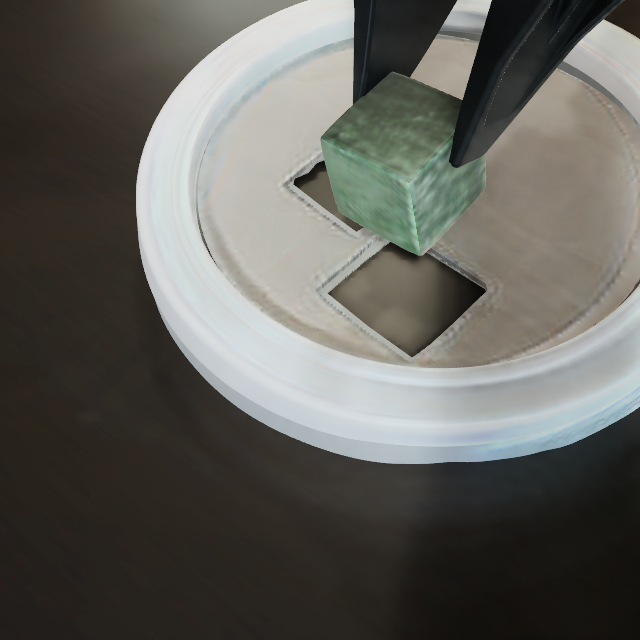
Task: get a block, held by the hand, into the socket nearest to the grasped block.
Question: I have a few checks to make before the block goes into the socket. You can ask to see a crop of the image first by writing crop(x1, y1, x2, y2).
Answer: crop(210, 70, 560, 420)
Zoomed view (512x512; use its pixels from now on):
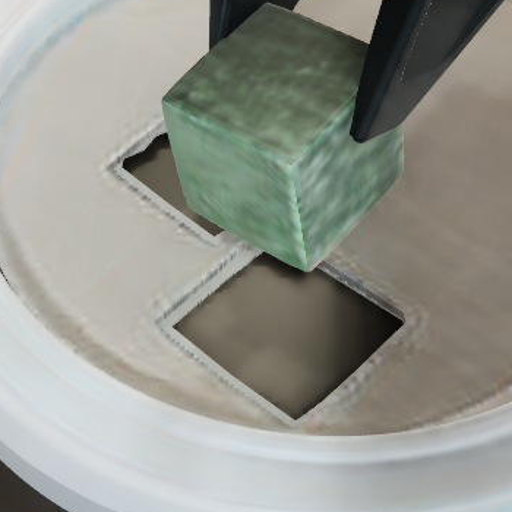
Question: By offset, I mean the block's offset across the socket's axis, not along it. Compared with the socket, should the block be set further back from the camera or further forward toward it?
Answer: Further forward
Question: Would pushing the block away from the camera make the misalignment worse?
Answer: Yes
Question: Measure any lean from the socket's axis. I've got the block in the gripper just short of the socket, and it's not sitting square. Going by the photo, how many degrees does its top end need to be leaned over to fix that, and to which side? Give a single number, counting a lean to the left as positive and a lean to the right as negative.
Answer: -7.8°
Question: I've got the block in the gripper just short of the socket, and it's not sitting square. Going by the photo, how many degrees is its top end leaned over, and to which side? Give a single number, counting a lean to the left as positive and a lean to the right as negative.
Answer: 7.8°
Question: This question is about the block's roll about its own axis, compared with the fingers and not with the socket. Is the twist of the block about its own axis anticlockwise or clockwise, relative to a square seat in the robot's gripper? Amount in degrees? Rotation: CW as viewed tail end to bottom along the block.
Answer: anticlockwise, 0.7°
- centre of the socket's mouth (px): [280, 321]
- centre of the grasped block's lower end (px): [295, 191]
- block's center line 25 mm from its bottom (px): [279, 95]
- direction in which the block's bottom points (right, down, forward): [0.19, 0.56, 0.81]
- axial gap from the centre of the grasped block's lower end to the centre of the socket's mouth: 22 mm
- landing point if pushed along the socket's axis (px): [292, 266]
